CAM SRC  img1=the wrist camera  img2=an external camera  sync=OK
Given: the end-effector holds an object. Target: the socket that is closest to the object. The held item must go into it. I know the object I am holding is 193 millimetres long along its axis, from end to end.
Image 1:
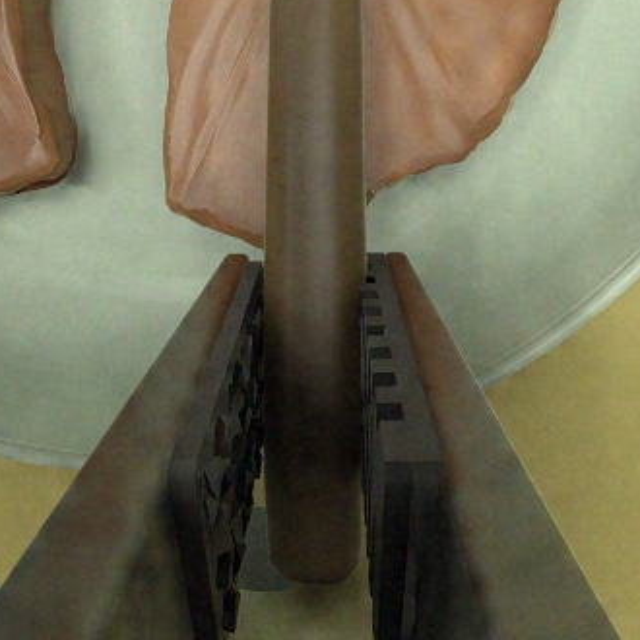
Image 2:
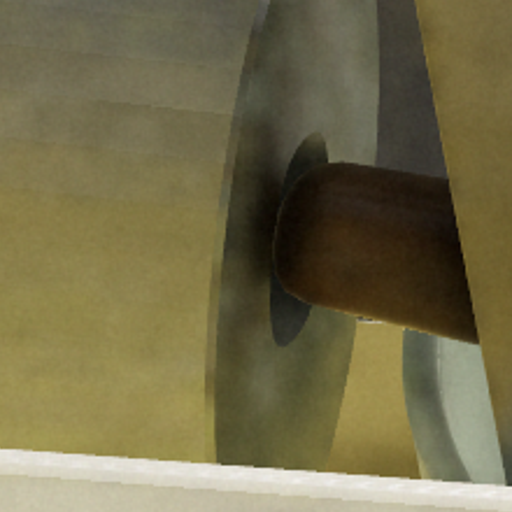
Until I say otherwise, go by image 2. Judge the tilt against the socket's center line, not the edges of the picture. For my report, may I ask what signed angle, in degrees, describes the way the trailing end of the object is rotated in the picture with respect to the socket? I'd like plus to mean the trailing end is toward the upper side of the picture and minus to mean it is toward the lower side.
-4°
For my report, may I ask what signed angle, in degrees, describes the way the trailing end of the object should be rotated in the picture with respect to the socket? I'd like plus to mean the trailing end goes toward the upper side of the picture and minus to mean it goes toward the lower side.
+4°
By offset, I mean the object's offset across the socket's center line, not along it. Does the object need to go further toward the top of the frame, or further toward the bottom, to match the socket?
Further toward the bottom
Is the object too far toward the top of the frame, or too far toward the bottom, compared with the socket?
Too far toward the top
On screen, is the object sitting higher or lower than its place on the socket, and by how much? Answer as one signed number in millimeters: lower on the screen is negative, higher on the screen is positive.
+0.9 mm
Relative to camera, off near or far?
Near
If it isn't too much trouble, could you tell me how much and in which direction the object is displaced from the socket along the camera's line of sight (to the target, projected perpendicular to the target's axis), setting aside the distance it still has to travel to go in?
9.5 mm toward the camera
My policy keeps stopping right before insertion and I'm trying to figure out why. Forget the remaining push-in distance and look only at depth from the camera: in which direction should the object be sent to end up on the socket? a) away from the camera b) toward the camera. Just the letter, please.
a
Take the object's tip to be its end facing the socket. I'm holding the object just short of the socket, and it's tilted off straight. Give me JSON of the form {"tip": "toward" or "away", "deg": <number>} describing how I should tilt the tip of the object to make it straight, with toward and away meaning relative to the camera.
{"tip": "away", "deg": 3}
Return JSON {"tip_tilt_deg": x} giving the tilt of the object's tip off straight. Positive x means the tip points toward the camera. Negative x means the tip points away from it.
{"tip_tilt_deg": 3}
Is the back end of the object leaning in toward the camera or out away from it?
away
